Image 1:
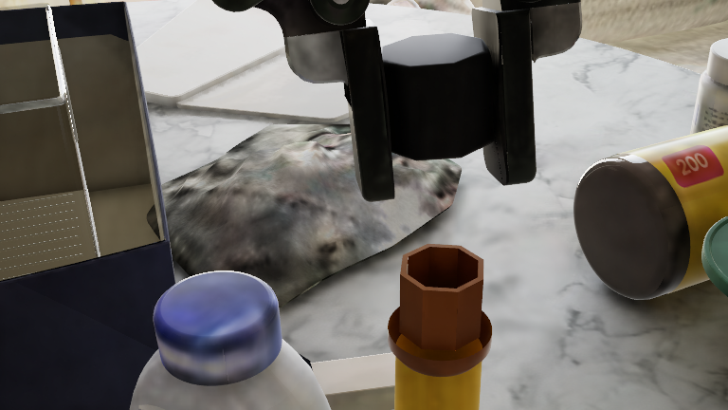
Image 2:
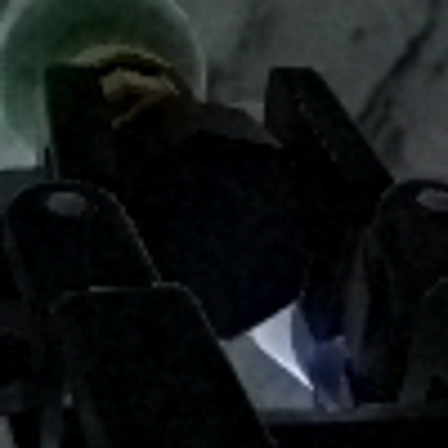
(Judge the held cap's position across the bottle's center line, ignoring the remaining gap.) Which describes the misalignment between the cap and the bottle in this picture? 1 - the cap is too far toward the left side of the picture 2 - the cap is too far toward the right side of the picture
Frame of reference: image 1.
1
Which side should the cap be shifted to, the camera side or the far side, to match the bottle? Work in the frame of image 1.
The far side, 2.0 mm.
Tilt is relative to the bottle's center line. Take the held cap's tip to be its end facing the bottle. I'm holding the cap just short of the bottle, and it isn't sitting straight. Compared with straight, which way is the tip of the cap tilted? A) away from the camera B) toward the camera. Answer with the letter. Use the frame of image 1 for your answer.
B
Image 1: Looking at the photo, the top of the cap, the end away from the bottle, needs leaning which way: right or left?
right
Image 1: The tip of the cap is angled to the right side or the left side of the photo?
It is angled to the right side.
